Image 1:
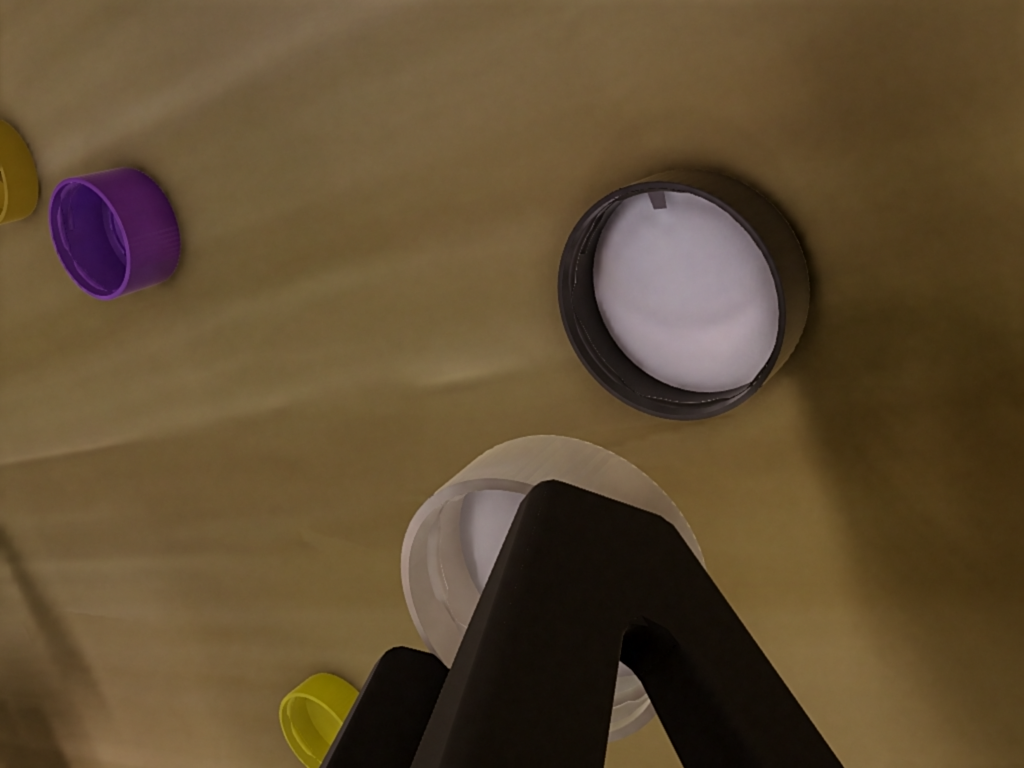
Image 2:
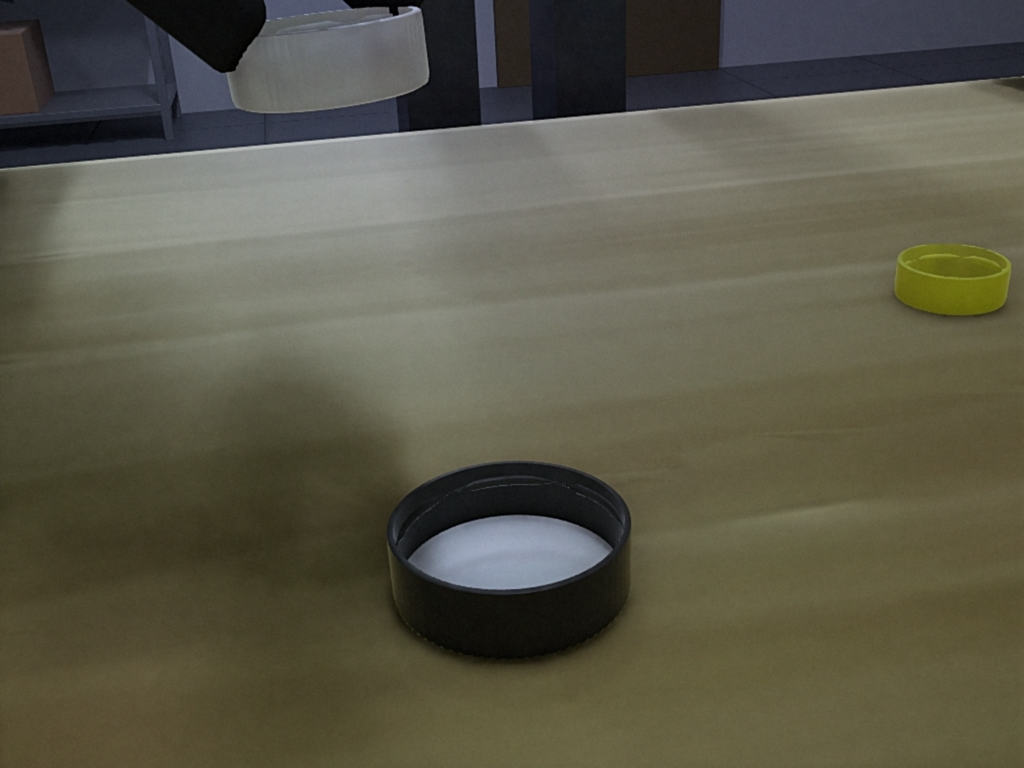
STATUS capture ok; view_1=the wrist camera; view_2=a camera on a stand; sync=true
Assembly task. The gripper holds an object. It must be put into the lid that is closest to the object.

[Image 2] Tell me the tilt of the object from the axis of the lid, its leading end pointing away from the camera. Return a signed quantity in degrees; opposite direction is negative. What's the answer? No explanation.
-2.5

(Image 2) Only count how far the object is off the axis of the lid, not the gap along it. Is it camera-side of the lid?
No.

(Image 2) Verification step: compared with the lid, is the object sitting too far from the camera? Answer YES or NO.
YES
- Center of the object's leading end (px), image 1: (576, 560)
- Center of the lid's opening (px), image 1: (663, 305)
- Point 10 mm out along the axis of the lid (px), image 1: (638, 322)
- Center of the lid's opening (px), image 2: (508, 520)
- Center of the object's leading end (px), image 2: (332, 94)
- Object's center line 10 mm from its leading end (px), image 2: (321, 26)
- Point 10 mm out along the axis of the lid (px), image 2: (506, 471)
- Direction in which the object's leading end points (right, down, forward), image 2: [0.10, 0.91, 0.40]
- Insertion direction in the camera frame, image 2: [0.05, 0.90, 0.43]
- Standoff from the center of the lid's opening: 74 mm
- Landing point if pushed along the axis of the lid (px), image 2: (379, 506)
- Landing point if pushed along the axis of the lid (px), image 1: (800, 344)
